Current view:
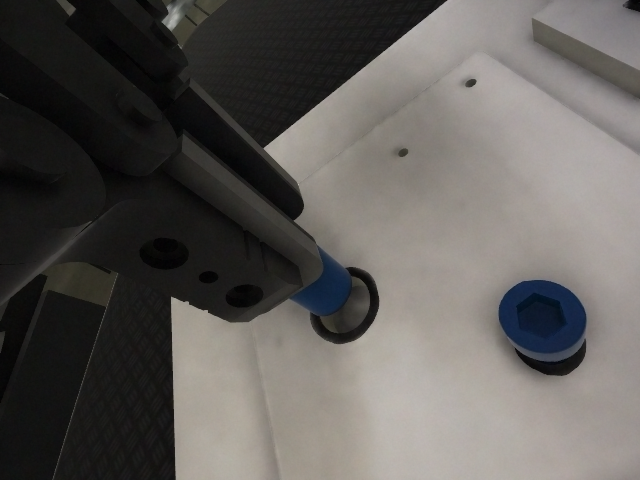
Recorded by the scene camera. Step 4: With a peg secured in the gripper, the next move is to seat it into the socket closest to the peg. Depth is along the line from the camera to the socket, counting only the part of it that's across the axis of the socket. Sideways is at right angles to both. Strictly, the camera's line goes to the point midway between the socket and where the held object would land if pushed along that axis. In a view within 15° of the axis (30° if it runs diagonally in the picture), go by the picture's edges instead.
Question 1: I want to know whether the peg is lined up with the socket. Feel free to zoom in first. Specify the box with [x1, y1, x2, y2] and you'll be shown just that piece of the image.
[300, 230, 430, 360]
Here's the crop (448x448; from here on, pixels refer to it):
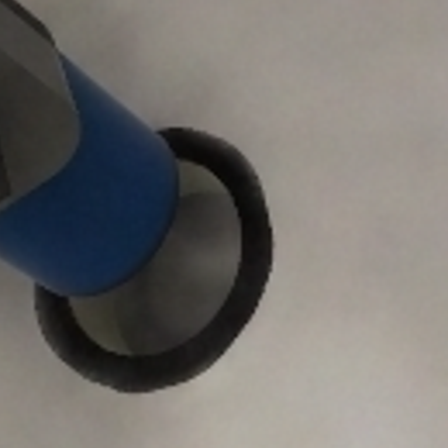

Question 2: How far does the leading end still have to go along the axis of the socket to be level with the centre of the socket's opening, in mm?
4.4 mm

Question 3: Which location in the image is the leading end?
(101,209)

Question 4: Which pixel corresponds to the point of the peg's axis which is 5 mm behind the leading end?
(66,184)

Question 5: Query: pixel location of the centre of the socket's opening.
(147,252)

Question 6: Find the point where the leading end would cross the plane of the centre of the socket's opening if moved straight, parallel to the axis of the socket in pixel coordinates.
(127,226)

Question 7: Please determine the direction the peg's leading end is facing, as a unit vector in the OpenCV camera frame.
[0.57, 0.49, 0.66]

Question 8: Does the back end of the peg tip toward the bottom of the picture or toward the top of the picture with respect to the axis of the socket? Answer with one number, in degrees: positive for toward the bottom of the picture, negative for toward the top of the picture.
-2

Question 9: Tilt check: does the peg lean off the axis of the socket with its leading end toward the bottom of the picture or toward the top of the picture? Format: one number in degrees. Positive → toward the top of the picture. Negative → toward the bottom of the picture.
-2

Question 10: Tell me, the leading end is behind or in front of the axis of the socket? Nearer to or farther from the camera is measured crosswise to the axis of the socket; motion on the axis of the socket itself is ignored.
Behind

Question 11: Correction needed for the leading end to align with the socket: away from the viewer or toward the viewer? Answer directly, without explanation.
Toward

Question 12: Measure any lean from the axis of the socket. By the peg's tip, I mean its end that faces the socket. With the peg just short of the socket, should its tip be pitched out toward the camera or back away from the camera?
Back away from the camera

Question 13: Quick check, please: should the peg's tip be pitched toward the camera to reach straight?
No

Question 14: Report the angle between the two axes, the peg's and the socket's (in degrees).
6 degrees

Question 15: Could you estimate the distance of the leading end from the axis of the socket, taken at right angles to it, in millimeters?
3.3 mm
